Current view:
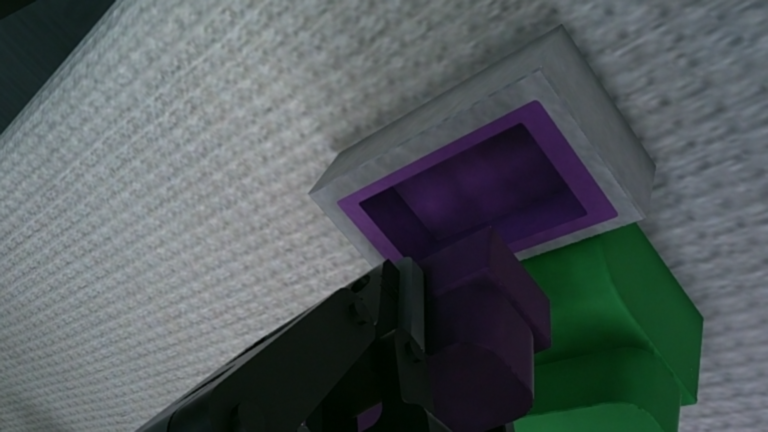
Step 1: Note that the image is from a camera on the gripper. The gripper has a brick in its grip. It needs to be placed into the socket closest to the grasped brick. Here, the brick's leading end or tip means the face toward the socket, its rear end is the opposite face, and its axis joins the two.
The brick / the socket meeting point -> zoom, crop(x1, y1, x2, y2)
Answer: crop(348, 12, 768, 432)
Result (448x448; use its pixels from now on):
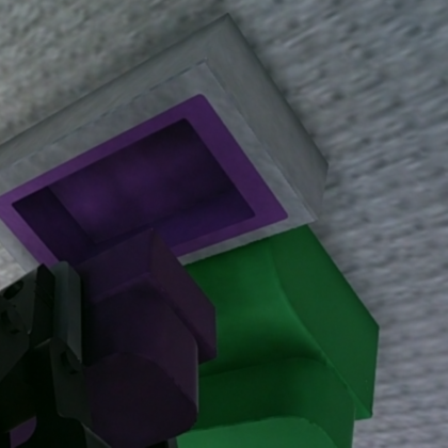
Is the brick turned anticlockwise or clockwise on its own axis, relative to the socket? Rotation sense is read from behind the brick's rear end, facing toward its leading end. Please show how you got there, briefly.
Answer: Across its leading end, its midline runs from (1, 355) to (185, 269)
Matched to the socket, that would run from (3, 357) to (183, 266)
So it's rolled about 2° clockwise
Final answer: Clockwise
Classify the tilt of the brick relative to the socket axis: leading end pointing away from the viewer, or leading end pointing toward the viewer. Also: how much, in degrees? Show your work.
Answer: Leading end at (87, 315)
10 mm back along its center line: (82, 340)
If it were straight, that would be at (74, 341)
The difference has a component of 3.9 px toward the viewer
At about 2.33 px/mm, that's 3.9 / 2.33 = 1.7 mm
Its rear end leans asin(1.7 / 10) = 10° that way, so its leading end points away from the viewer
Final answer: Away, 10 degrees
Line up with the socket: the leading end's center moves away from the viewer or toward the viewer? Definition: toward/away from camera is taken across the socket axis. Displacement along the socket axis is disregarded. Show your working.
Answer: Leading end at (87, 315), socket at (124, 209)
Gap along the axis ≈ 28.7 mm
Pushed straight in, it lands at (118, 249)
Its miss has a component of 38.1 px away from the viewer
Scale that way ≈ 2.47 px/mm
Offset = 38.1 / 2.47 = 15.4 mm
Final answer: Toward
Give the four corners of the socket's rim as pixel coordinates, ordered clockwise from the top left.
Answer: (9, 203), (185, 116), (257, 216), (76, 281)
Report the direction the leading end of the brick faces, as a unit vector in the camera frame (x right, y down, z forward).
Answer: [0.17, -0.55, 0.82]
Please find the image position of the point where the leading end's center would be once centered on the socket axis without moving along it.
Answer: (91, 275)
